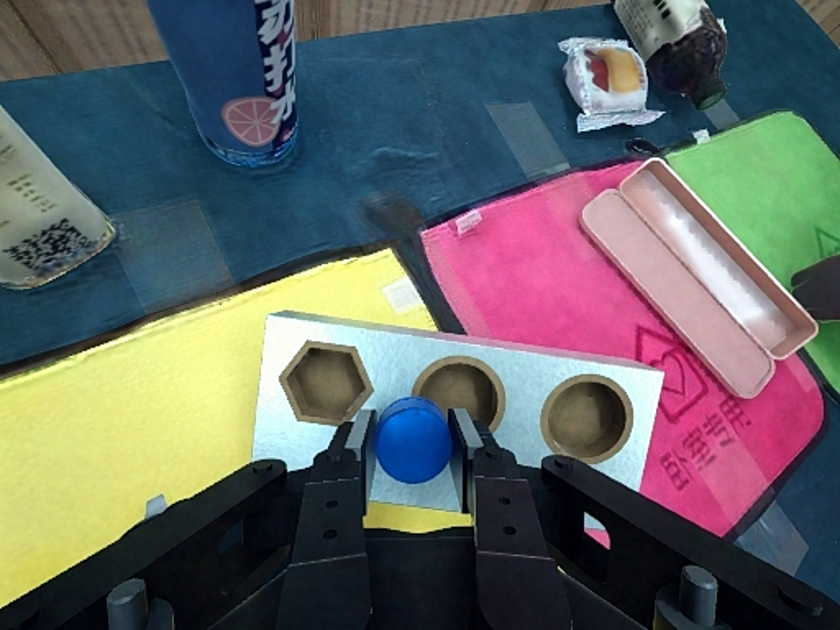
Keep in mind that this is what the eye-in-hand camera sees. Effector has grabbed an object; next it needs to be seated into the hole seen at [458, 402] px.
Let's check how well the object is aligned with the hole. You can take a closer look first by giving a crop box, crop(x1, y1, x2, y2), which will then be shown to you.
crop(280, 290, 590, 600)
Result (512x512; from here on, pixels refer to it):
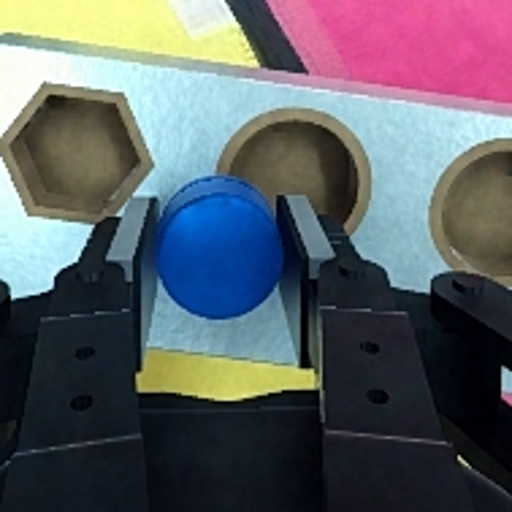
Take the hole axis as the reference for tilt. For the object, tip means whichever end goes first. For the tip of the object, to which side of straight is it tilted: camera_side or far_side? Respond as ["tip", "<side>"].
["tip", "far_side"]
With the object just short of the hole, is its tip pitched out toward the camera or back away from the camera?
Back away from the camera
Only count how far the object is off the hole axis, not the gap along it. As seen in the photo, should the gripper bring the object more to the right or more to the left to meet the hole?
It should bring it more to the right.
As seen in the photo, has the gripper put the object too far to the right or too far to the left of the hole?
It has put it too far to the left.
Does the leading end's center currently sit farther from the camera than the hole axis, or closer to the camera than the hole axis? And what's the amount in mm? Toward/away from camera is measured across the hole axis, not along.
7.3 mm farther
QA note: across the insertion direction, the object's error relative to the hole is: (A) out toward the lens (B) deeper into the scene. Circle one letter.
B
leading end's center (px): [217, 233]
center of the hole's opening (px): [293, 184]
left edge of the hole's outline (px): [228, 196]
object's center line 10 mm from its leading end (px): [218, 247]
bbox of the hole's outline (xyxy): [227, 120, 358, 248]
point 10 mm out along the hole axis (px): [298, 198]
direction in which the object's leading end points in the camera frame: [-0.03, -0.02, 1.00]
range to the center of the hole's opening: 16.4 cm
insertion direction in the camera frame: [-0.02, -0.10, 0.99]
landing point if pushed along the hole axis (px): [217, 225]
